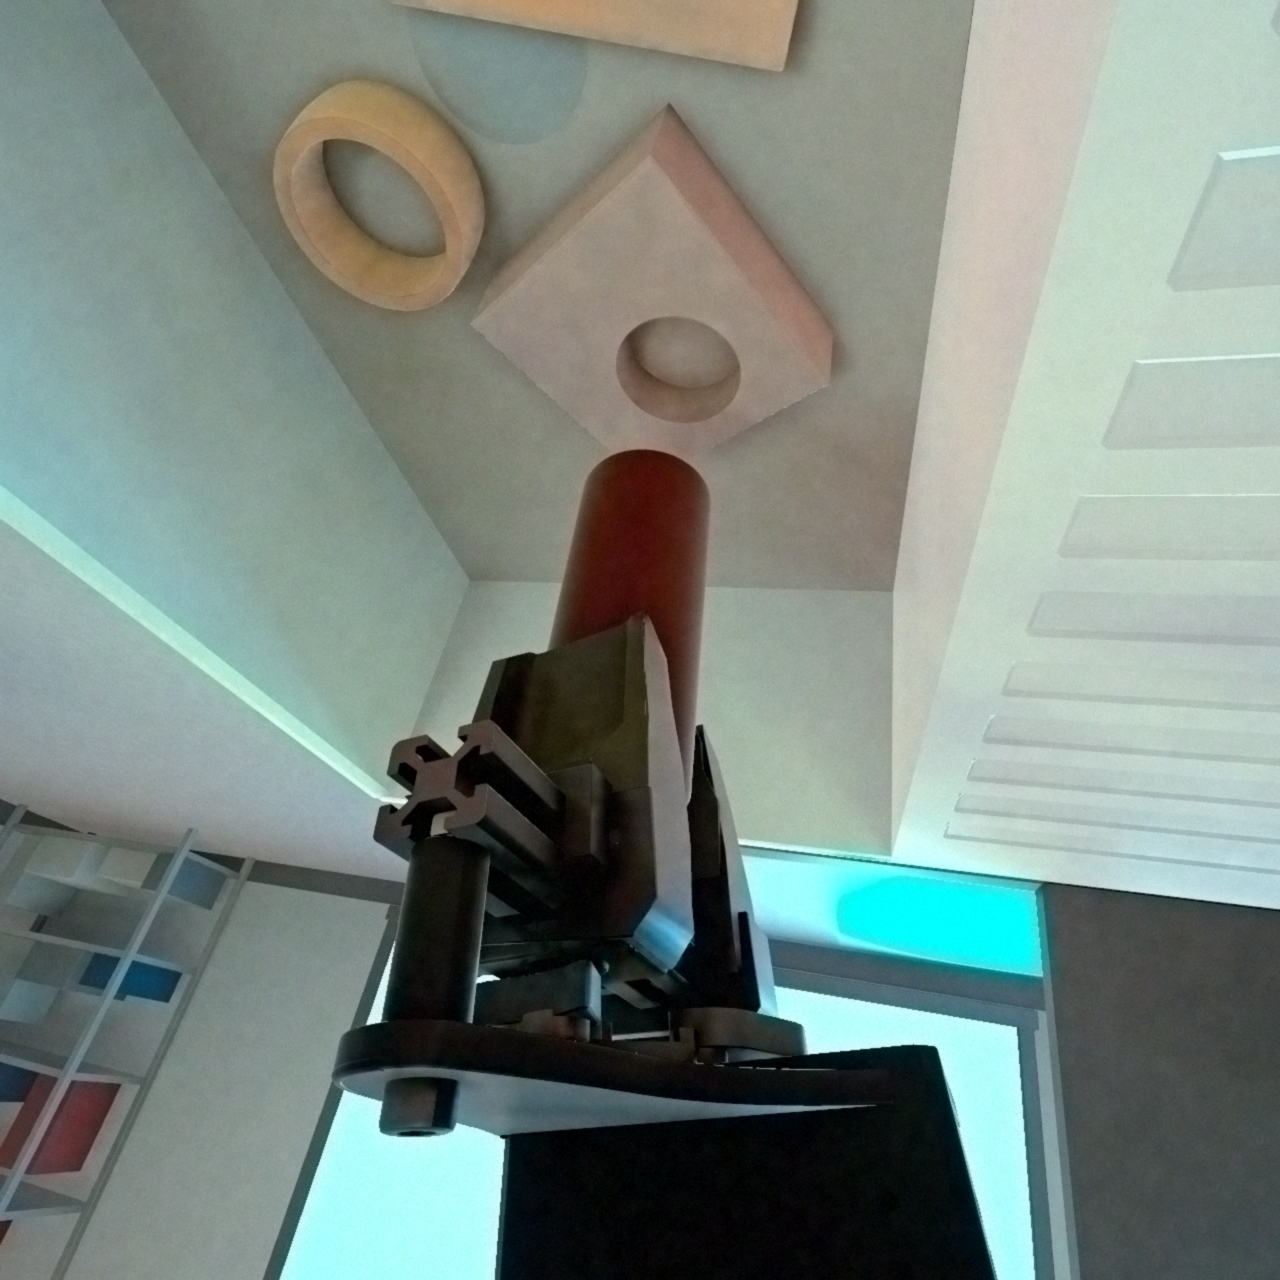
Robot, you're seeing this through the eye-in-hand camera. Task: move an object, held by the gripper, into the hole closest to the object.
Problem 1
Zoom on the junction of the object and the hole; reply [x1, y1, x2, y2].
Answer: [480, 210, 960, 690]
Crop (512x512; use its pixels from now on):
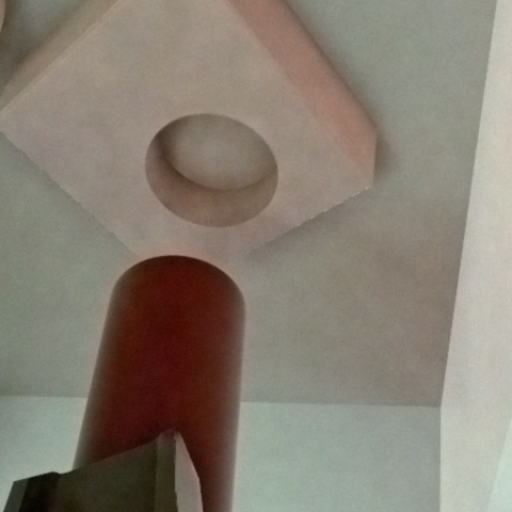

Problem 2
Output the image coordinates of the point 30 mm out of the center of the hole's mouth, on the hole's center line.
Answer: (186, 275)

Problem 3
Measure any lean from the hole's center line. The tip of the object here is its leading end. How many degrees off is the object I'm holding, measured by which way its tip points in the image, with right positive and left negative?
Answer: -4°

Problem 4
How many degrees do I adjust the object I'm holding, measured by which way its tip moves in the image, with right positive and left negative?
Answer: 4°

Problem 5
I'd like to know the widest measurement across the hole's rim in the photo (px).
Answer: 135 px

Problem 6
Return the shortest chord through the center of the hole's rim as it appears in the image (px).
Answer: 111 px

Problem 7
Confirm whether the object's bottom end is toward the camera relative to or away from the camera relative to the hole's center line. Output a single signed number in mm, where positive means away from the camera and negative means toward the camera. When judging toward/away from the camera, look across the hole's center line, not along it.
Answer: 7.0

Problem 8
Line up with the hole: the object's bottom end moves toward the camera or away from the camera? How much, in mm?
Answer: Toward, 7.0 mm

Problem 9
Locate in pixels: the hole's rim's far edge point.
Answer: (198, 224)

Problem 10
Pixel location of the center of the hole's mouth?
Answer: (210, 174)

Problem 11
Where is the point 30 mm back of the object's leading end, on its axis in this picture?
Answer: (161, 425)

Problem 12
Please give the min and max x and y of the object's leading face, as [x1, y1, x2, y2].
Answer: [110, 253, 246, 356]

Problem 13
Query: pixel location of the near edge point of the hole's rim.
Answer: (224, 115)

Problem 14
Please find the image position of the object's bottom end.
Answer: (178, 308)

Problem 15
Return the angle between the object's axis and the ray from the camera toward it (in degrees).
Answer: 43°

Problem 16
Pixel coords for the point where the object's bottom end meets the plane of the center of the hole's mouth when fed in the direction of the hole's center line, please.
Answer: (204, 200)

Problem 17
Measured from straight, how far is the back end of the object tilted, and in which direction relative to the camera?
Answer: 6°, toward the camera

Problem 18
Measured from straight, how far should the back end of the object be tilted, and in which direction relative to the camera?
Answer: 6°, away from the camera
